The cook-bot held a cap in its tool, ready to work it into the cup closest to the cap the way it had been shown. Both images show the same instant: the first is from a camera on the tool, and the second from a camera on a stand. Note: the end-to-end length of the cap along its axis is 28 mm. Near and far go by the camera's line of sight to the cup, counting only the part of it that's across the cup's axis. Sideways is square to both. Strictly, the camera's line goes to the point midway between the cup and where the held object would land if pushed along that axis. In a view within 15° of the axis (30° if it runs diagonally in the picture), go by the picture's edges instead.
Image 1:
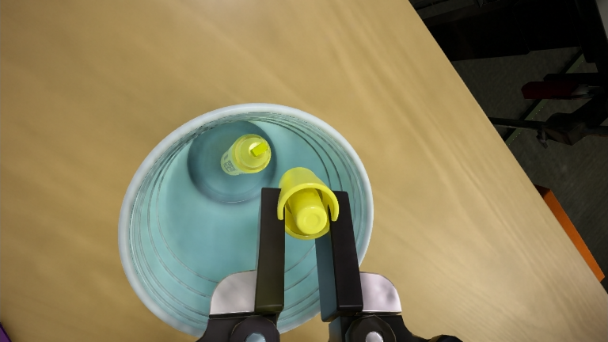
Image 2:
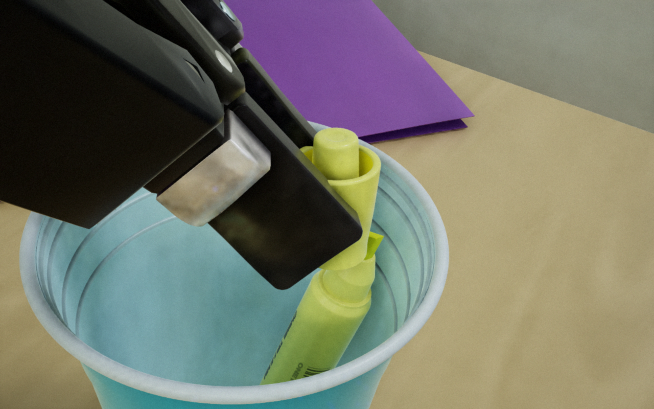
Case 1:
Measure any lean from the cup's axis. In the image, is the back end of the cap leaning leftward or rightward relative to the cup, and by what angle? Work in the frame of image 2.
Leftward, 3°

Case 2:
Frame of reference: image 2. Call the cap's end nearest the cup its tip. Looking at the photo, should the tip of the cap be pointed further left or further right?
It should be pointed further left.

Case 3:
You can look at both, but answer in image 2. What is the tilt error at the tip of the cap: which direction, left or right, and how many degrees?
Right, 3°

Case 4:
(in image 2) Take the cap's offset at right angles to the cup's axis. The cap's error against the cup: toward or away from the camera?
Toward

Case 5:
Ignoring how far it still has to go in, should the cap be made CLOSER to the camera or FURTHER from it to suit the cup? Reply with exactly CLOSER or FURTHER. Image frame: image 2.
FURTHER

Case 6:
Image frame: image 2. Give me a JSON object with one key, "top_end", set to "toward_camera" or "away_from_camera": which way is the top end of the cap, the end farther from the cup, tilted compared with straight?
{"top_end": "away_from_camera"}

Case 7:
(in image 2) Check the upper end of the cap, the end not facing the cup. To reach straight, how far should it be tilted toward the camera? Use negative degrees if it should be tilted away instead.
8°

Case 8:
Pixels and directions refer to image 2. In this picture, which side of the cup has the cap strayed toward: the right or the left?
It has strayed toward the right.

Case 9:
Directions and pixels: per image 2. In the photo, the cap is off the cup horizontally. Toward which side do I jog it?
The left side

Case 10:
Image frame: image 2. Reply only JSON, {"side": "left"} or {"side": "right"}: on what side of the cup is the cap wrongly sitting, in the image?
{"side": "right"}
